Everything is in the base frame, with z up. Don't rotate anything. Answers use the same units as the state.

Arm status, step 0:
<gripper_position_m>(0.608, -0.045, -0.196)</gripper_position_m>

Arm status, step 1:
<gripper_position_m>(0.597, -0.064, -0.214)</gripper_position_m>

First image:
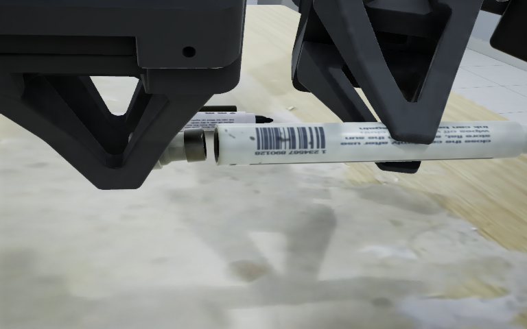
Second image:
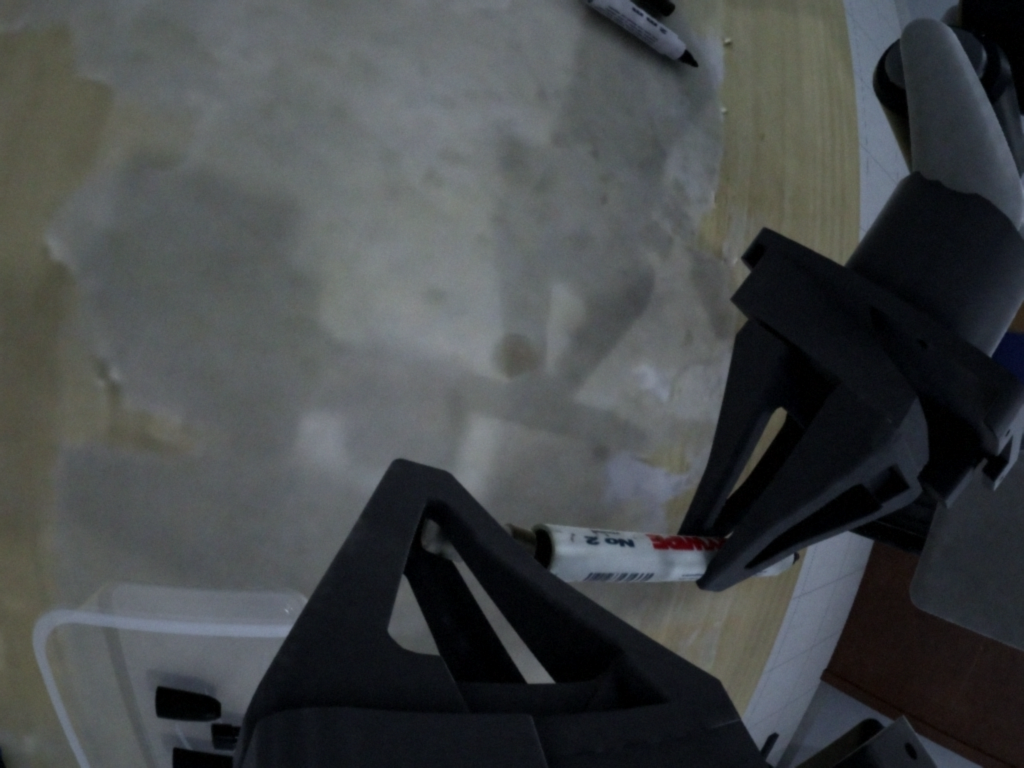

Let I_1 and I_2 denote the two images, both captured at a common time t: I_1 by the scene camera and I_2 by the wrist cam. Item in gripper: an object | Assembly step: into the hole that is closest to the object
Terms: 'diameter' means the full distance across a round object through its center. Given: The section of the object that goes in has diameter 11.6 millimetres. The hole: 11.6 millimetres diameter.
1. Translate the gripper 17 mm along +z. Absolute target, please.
(0.597, -0.064, -0.197)
